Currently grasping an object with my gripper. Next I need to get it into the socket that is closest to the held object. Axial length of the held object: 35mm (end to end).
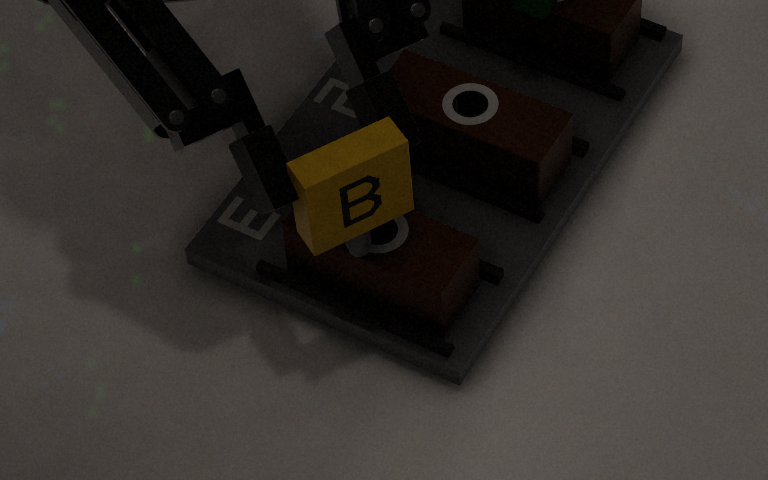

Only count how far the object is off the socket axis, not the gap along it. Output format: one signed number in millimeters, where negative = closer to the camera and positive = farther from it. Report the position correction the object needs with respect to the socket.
6.8
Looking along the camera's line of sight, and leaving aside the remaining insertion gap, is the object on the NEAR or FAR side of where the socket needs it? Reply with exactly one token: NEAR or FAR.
NEAR
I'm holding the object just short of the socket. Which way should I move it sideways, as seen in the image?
Right.
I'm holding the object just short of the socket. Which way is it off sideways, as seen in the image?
Left.
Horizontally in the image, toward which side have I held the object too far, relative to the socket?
The left.
